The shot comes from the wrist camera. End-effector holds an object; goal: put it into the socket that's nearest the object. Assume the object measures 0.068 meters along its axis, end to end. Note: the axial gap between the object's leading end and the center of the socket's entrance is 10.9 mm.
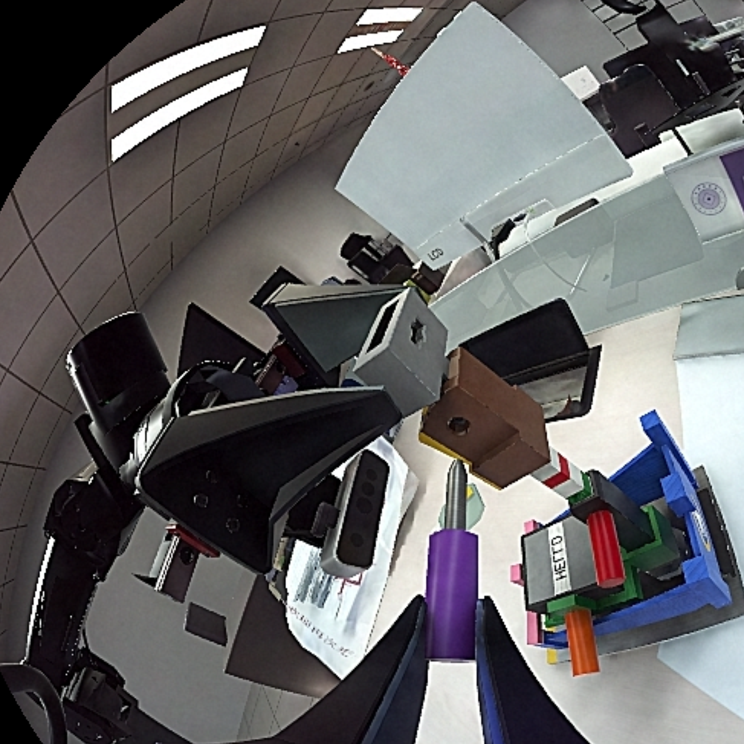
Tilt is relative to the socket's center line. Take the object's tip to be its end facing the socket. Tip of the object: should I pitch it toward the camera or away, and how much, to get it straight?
Away, 3.5°

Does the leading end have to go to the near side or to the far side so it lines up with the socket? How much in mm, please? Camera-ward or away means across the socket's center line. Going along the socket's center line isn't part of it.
near side, 6.7 mm

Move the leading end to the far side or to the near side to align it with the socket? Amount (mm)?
near side, 6.7 mm
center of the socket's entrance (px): (458, 426)
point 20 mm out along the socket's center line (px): (456, 469)
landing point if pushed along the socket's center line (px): (459, 438)
